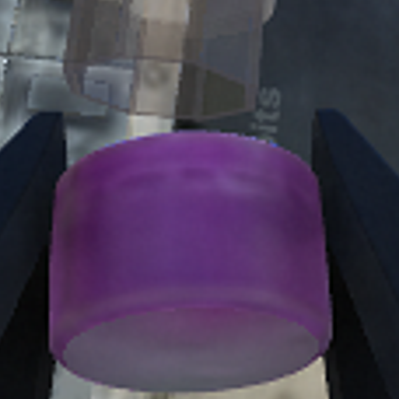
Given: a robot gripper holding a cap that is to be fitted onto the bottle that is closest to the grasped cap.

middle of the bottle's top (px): (161, 89)
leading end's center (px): (186, 195)
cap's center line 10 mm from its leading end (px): (189, 284)
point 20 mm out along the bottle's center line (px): (140, 266)
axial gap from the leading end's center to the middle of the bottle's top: 11.9 mm
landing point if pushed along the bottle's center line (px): (196, 93)
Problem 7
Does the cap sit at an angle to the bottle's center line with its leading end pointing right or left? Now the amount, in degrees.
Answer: 7° left
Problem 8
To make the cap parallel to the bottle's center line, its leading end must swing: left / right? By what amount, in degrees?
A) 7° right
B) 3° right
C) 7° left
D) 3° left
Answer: A
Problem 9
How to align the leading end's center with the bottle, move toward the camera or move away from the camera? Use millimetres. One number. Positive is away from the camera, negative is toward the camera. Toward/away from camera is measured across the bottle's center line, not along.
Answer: 0.0
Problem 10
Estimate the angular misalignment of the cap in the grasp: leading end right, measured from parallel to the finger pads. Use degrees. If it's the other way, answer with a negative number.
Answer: -2
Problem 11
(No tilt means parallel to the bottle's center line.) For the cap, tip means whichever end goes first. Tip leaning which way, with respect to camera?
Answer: Away from the camera.
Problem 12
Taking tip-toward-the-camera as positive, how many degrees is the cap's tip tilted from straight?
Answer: -13 degrees
